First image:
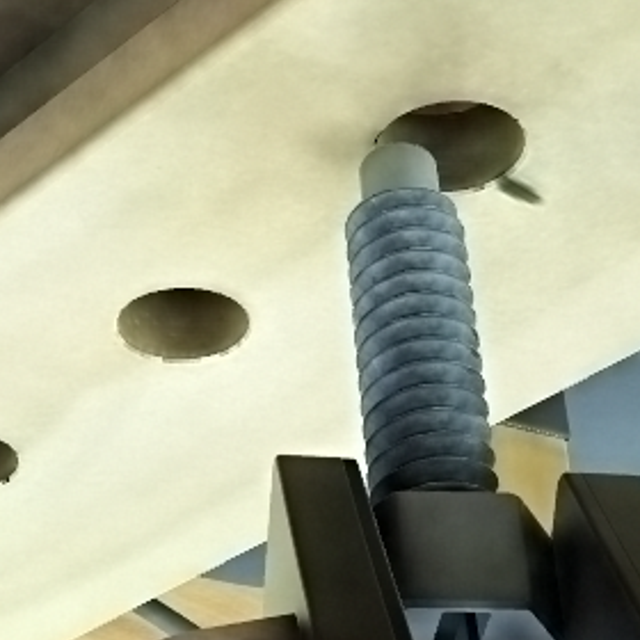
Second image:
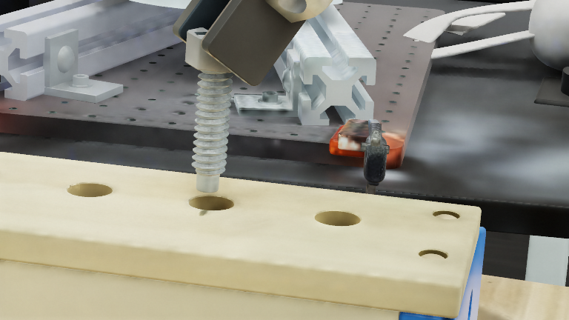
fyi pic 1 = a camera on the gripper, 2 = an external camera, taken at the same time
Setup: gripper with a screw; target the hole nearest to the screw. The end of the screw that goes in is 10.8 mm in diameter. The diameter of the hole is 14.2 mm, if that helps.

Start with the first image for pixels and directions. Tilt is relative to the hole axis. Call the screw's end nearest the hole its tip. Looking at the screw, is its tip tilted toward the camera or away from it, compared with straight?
away
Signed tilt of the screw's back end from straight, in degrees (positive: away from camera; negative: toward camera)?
-2°
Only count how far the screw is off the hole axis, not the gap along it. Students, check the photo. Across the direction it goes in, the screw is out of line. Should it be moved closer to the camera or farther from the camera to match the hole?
Farther
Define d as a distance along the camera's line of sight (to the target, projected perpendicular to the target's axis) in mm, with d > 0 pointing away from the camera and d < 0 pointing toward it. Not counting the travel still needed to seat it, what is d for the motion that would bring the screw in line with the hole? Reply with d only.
1.8
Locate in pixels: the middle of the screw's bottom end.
[396, 164]
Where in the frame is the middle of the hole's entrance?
[449, 150]
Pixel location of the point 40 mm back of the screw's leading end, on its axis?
[437, 533]
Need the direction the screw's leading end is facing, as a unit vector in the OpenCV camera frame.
[0.00, -0.78, 0.63]
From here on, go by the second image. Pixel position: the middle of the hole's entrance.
[211, 202]
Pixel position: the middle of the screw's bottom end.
[207, 189]
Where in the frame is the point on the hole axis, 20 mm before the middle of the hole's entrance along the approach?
[213, 142]
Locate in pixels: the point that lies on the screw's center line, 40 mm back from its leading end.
[216, 68]
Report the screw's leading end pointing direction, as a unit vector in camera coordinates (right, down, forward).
[-0.09, 0.95, 0.29]
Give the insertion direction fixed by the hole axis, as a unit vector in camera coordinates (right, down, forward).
[-0.05, 0.95, 0.30]
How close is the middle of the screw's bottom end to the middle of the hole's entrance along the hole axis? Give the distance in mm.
2.5 mm
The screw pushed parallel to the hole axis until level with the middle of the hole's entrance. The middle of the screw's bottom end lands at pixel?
[206, 197]
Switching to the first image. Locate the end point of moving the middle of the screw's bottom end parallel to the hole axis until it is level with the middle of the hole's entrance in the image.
[394, 144]
